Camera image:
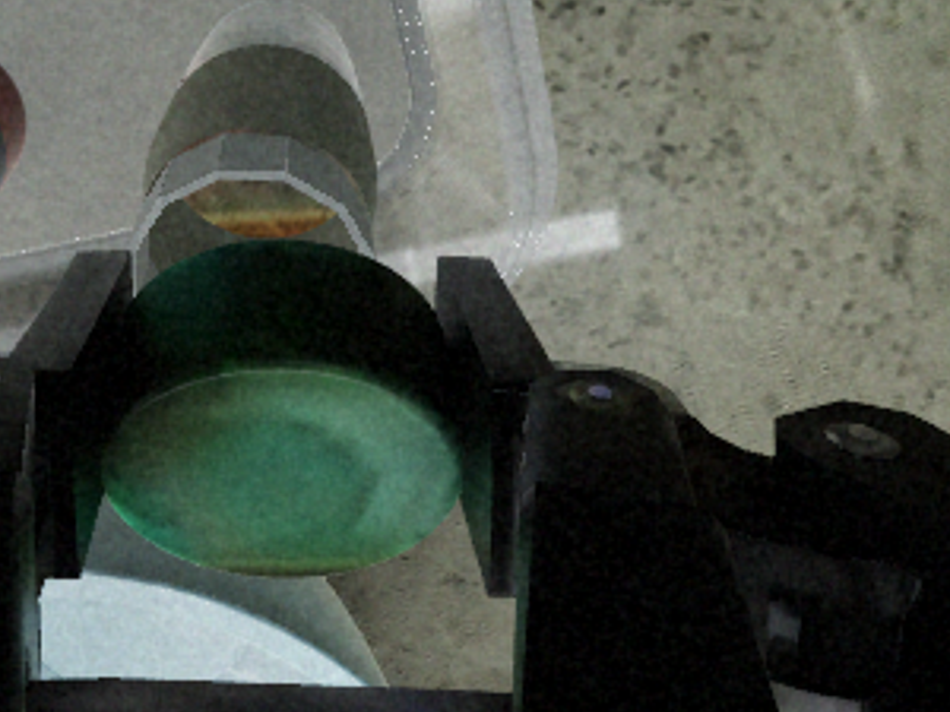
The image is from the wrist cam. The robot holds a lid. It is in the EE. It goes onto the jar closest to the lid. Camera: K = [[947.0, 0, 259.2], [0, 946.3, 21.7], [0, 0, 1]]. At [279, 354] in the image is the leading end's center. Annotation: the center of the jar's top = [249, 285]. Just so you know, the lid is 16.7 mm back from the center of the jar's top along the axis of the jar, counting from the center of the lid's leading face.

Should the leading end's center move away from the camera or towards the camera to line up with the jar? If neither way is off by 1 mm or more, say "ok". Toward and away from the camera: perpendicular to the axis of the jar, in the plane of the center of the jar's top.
ok
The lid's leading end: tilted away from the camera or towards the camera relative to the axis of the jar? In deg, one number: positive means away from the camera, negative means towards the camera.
-16
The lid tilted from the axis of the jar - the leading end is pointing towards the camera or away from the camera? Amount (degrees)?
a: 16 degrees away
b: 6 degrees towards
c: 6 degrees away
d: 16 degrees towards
d
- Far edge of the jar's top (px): [242, 396]
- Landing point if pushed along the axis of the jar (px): [281, 284]
